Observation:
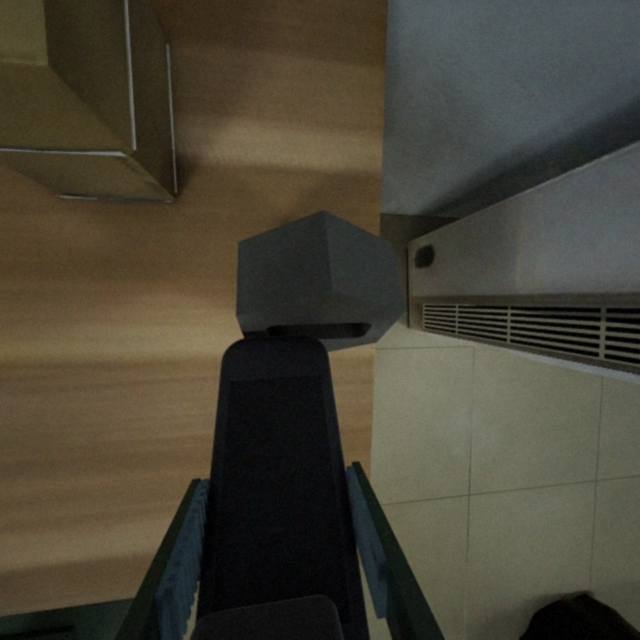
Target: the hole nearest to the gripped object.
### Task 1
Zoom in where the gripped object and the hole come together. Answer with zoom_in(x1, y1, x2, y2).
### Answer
zoom_in(120, 220, 510, 610)
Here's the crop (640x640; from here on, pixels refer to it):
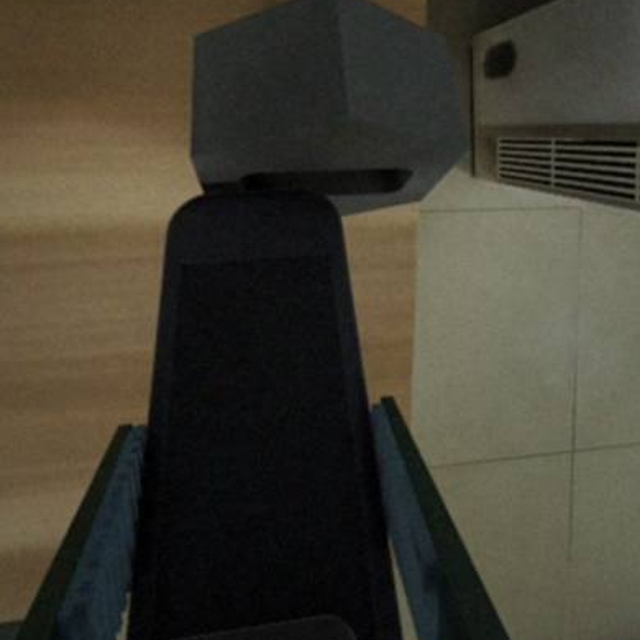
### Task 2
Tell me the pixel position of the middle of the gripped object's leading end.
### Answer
[256, 201]
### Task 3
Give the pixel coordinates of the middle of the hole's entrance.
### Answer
[326, 184]
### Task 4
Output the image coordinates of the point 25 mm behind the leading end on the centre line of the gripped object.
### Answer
[257, 261]
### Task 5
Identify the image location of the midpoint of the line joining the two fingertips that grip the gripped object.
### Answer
[262, 449]
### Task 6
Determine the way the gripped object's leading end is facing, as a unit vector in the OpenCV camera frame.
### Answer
[-0.11, -0.81, 0.58]
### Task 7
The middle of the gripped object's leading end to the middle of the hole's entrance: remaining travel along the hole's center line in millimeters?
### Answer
5.3 mm
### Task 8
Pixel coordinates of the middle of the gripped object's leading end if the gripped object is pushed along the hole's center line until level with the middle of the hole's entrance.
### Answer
[255, 188]
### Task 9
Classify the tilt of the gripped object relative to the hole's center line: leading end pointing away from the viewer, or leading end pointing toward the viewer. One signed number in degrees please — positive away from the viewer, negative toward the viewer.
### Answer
13.4
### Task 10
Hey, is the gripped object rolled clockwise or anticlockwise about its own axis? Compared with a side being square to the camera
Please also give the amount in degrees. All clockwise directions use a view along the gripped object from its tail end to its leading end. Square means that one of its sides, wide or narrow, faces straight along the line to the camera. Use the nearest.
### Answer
2.0° anticlockwise
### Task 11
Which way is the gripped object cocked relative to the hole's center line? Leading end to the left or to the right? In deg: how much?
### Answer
1.1° left
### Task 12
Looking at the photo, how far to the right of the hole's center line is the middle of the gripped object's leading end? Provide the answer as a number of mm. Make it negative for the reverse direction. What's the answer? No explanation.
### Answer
-27.5
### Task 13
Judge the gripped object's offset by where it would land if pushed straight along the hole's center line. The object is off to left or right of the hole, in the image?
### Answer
Left
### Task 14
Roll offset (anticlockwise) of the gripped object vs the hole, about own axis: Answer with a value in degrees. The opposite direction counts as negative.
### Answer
1.5
